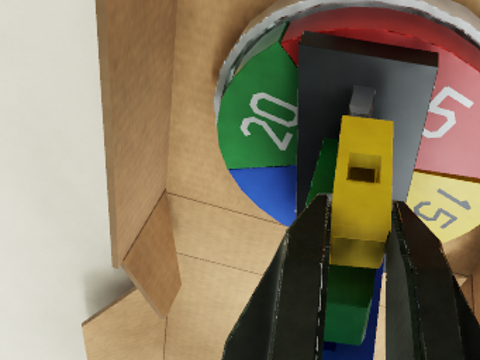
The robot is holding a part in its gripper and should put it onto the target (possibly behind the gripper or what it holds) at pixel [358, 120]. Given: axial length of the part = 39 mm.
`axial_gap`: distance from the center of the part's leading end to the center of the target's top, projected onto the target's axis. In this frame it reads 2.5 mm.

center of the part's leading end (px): [365, 135]
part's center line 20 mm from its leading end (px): [361, 190]
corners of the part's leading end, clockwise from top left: [342, 114], [393, 120], [386, 154], [338, 149]
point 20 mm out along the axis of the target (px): [348, 169]
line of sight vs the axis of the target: 39°
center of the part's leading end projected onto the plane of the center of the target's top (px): [366, 129]
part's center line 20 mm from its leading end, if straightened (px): [356, 186]

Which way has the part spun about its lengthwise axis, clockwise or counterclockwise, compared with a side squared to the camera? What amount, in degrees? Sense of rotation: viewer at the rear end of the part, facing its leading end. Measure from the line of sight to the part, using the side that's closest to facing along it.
clockwise, 3°

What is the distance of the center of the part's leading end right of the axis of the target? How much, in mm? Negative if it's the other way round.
2.6

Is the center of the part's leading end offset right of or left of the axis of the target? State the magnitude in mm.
right, 2.6 mm

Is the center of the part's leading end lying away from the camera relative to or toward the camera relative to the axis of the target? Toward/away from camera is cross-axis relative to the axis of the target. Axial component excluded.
away

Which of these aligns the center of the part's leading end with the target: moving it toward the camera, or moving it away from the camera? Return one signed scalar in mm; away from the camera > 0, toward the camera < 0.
-2.9

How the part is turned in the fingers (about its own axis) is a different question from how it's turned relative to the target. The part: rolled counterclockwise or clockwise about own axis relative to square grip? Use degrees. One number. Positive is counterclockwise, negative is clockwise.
1

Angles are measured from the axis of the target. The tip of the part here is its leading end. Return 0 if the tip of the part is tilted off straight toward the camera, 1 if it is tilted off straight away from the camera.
0

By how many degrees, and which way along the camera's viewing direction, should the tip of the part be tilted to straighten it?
4° away from the camera
